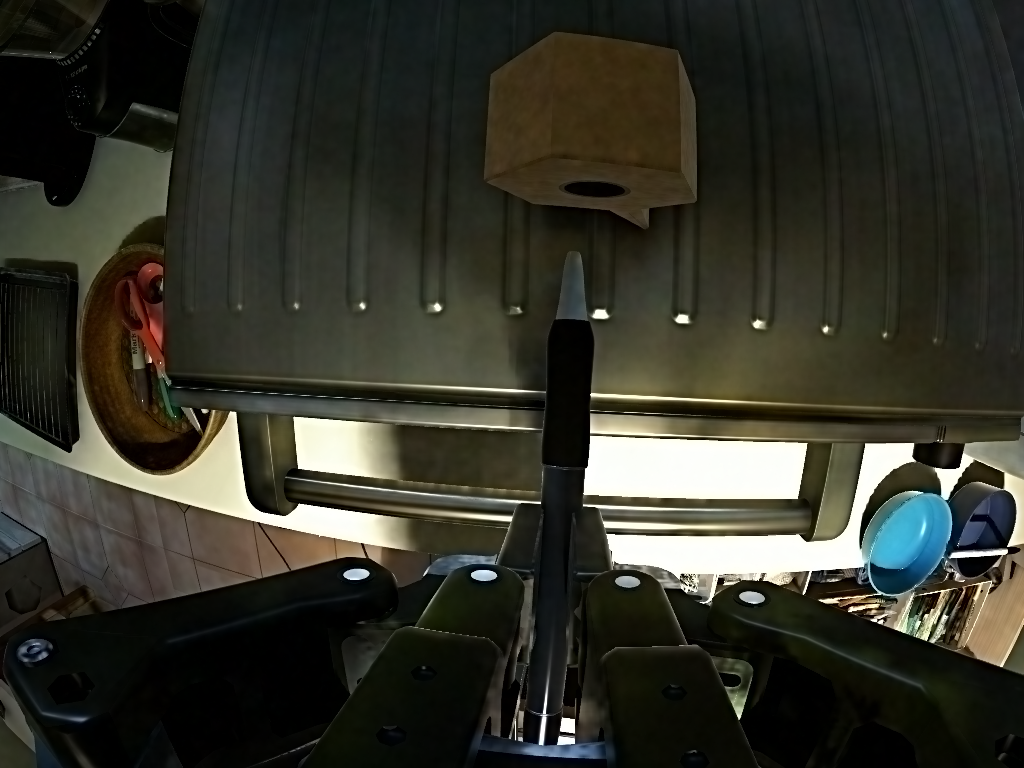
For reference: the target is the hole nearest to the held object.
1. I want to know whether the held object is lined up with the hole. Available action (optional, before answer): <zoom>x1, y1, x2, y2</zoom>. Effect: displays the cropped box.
<zoom>440, 120, 740, 420</zoom>
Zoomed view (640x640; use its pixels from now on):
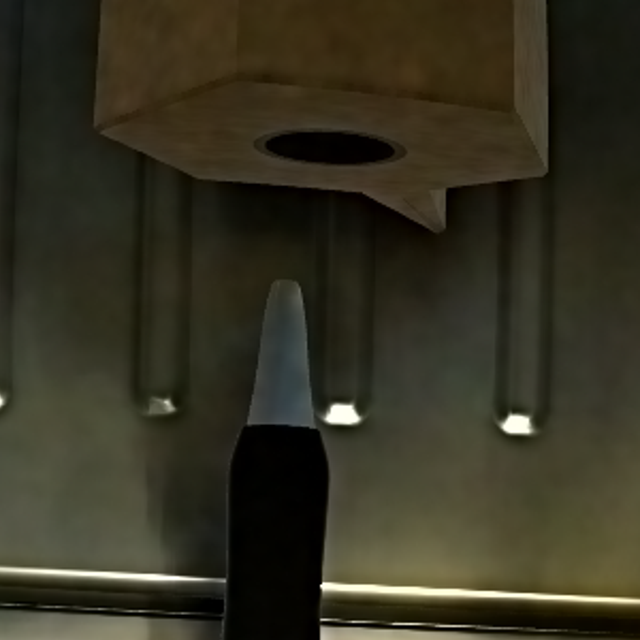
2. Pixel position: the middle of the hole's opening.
x=329, y=148
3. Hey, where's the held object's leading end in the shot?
x=285, y=282
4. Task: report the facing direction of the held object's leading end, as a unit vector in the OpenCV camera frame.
[0.05, -1.00, -0.02]
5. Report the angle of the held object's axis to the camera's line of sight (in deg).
75 degrees
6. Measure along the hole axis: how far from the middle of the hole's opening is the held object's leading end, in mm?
15.2 mm
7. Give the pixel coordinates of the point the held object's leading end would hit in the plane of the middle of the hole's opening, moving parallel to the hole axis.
x=291, y=145
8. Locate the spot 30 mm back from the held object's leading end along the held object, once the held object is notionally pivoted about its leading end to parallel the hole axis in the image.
x=269, y=558
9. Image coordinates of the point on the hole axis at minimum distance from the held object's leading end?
x=324, y=285
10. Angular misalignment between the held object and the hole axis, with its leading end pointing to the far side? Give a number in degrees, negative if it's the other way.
8
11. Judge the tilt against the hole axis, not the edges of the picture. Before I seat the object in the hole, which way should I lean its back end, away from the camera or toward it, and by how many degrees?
Away from the camera, by 8 degrees.
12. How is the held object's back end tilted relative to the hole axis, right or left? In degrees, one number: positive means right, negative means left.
1
